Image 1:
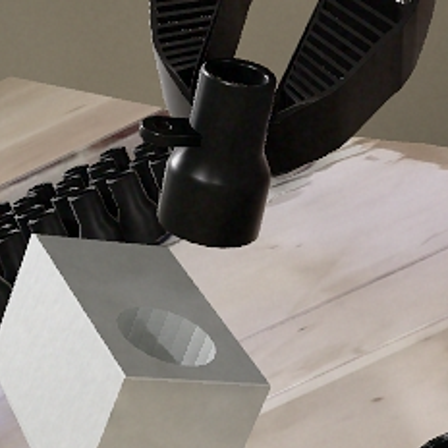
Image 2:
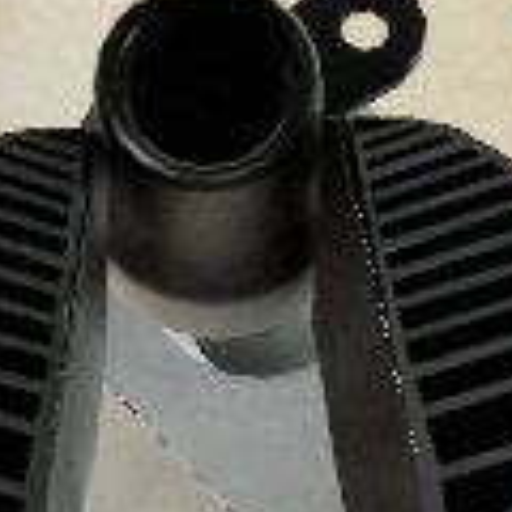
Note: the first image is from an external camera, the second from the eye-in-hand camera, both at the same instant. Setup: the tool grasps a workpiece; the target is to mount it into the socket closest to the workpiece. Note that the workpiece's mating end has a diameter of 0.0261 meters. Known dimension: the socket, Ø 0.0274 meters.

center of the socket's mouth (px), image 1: (166, 335)
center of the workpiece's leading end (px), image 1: (208, 223)
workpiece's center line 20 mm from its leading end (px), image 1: (223, 151)
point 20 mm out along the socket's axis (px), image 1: (192, 271)
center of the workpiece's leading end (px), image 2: (217, 206)
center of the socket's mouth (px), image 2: (261, 255)
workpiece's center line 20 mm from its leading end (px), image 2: (212, 151)
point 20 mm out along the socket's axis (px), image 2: (233, 227)
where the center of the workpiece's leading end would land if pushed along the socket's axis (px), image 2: (268, 256)
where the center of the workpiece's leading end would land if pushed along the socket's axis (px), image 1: (164, 334)
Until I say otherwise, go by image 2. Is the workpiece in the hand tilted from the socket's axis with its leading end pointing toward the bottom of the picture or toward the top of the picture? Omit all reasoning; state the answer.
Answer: down
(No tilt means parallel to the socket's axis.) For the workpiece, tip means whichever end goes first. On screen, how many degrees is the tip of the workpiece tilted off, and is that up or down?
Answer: 5°, down
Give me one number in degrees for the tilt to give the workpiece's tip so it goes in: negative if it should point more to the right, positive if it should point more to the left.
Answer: -8°
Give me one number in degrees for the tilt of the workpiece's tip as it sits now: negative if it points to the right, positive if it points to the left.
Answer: +8°
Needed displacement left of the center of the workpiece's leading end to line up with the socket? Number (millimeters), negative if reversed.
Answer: 1
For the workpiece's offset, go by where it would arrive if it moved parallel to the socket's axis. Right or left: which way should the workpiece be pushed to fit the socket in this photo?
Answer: It should be pushed to the left.
